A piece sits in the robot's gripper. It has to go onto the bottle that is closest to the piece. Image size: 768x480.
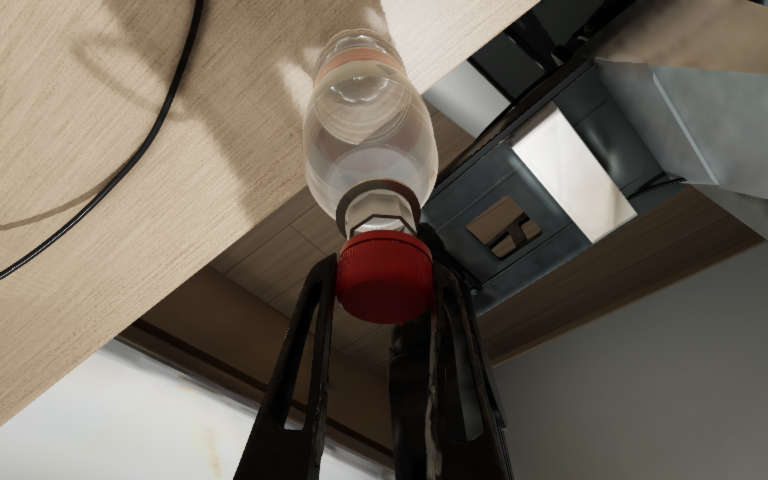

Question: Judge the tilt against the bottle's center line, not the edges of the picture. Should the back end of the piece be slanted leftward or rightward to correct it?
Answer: It should be slanted rightward.

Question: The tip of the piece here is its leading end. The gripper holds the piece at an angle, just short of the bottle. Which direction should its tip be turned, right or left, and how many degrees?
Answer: Left, 9 degrees

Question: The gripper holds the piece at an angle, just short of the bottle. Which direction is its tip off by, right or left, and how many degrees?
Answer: Right, 9 degrees

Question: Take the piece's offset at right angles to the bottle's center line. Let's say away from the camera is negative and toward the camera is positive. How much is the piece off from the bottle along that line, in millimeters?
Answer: +1.8 mm

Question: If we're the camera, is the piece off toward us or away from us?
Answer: toward us

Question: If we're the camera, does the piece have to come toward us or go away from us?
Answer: away from us

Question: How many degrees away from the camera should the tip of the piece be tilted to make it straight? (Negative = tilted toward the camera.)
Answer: 12°
